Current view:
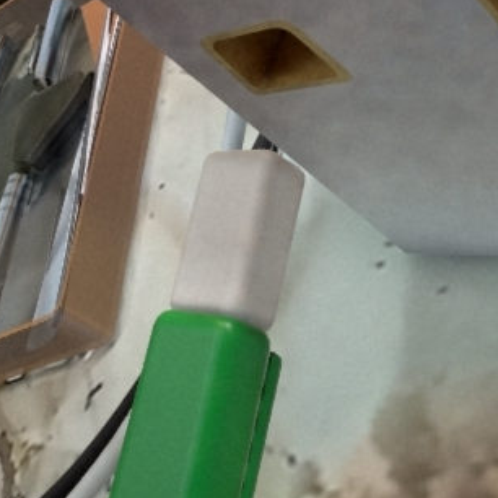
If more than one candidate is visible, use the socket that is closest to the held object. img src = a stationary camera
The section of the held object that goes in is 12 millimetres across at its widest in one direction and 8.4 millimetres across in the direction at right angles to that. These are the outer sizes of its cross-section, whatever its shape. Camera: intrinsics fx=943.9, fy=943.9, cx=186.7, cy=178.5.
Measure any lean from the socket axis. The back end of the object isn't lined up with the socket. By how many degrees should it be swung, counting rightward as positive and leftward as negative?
-9°
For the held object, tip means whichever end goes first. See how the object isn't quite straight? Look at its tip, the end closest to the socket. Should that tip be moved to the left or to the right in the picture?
Right
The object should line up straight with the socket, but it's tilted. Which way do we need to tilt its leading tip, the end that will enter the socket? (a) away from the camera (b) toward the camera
a
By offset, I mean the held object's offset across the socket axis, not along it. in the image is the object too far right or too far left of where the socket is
too far right
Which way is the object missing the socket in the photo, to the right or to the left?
It's missing it to the right.
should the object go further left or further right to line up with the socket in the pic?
further left
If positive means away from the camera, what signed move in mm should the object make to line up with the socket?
+1.3 mm
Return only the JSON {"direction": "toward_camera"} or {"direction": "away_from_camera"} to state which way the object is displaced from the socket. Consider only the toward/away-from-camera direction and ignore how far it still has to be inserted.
{"direction": "toward_camera"}
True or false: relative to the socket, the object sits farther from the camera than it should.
False
